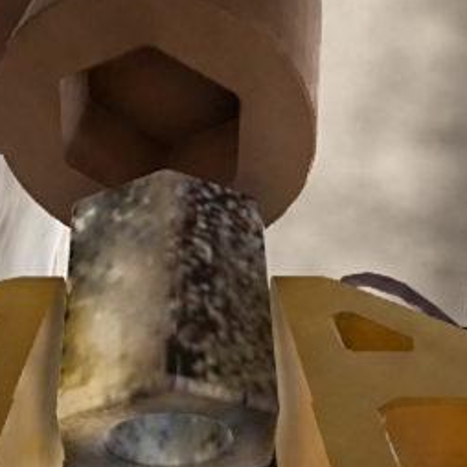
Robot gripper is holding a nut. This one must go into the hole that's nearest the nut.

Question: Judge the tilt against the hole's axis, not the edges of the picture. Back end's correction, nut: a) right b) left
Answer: b
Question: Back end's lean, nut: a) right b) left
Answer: a
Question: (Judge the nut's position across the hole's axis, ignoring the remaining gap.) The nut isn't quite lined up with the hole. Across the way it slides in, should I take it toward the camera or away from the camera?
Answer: toward
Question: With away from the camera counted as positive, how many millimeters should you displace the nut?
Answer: -3.4 mm
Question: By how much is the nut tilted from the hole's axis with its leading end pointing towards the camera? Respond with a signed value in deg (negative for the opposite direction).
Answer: 13
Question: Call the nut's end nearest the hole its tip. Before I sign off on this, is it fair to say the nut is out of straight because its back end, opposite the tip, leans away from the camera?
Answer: Yes
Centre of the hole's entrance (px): (149, 130)
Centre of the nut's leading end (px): (167, 231)
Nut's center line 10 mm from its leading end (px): (167, 334)
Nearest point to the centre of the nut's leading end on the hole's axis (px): (131, 192)
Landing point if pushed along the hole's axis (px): (182, 167)
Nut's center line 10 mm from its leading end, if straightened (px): (148, 314)
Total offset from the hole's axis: 0.54 cm
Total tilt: 18°
